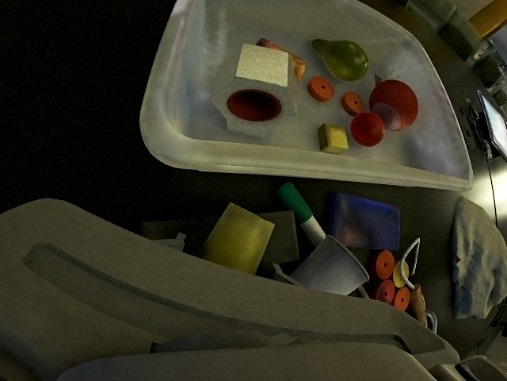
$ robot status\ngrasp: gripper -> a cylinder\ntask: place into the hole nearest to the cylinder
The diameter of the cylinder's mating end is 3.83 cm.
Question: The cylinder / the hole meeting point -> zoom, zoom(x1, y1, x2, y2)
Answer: zoom(80, 40, 360, 320)
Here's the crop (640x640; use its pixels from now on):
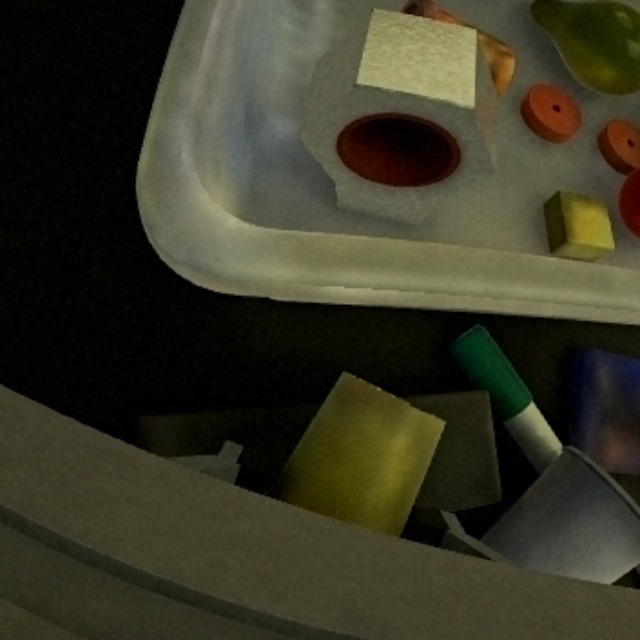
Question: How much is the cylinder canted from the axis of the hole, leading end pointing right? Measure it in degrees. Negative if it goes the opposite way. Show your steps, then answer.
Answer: Leading end at (394, 396)
30 mm back along its center line: (347, 490)
If it were straight, that would be at (383, 503)
The difference has a component of 37.0 px left
At about 3.59 px/mm, that's 37.0 / 3.59 = 10.3 mm
Its rear end leans asin(10.3 / 30) = 20° that way, so its leading end points right
Answer: 20
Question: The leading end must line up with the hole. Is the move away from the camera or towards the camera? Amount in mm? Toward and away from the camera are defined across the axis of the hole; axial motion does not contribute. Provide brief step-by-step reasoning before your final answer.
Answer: Leading end at (394, 396), hole at (398, 153)
Gap along the axis ≈ 86.5 mm
Pushed straight in, it lands at (421, 144)
Its miss has a component of 11.3 px towards the camera
Scale that way ≈ 1.69 px/mm
Offset = 11.3 / 1.69 = 6.7 mm
Answer: away, 6.7 mm
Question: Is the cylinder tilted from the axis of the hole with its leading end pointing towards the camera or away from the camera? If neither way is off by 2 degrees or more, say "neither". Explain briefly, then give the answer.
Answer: If it were straight, the cylinder would be seen about 80° from end-on
It's seen about 91° from end-on
Its rear end leans 91 - 80 = 11° away from the camera, so its leading end points towards the camera
Answer: towards
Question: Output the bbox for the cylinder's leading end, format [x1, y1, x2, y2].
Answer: [343, 371, 446, 422]
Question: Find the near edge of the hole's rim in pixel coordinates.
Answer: (401, 118)
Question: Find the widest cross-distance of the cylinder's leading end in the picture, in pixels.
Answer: 115 px
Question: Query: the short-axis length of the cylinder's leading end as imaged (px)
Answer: 2 px
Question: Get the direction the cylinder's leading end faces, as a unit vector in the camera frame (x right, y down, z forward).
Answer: [0.45, -0.89, 0.08]
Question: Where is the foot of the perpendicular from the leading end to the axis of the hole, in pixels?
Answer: (367, 397)
